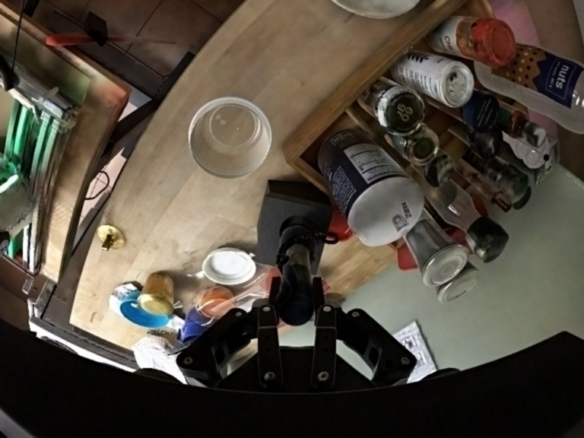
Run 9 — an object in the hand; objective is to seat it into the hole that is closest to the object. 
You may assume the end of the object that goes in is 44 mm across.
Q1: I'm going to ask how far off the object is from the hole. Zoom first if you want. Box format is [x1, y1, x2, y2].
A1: [230, 180, 380, 330]
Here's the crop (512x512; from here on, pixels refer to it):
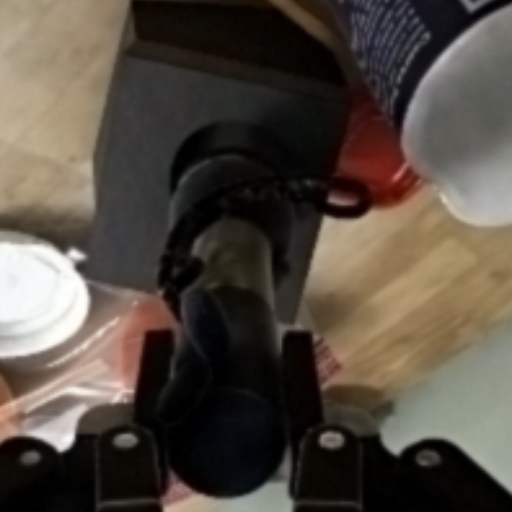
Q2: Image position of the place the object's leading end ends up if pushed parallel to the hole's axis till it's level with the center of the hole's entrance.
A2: [234, 191]
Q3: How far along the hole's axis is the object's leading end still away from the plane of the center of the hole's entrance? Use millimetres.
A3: Hard to tell at this size: probably 0 to 31 mm. A closer look would help.
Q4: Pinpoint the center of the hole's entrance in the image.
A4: [234, 183]
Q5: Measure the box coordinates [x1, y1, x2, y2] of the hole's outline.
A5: [169, 120, 300, 244]
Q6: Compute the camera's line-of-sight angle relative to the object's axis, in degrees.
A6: 21.2
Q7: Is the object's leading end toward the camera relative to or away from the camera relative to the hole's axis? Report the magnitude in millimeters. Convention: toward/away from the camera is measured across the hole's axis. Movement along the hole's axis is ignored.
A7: 3.1 mm away
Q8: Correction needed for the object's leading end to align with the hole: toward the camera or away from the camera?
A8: Toward
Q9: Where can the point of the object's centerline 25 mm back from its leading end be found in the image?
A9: [232, 228]
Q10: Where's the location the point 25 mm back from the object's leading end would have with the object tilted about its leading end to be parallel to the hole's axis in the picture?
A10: [227, 227]
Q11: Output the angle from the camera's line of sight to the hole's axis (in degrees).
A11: 20.2
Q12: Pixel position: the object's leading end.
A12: [232, 201]
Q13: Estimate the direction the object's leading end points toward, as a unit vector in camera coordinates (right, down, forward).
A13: [0.03, -0.29, 0.96]
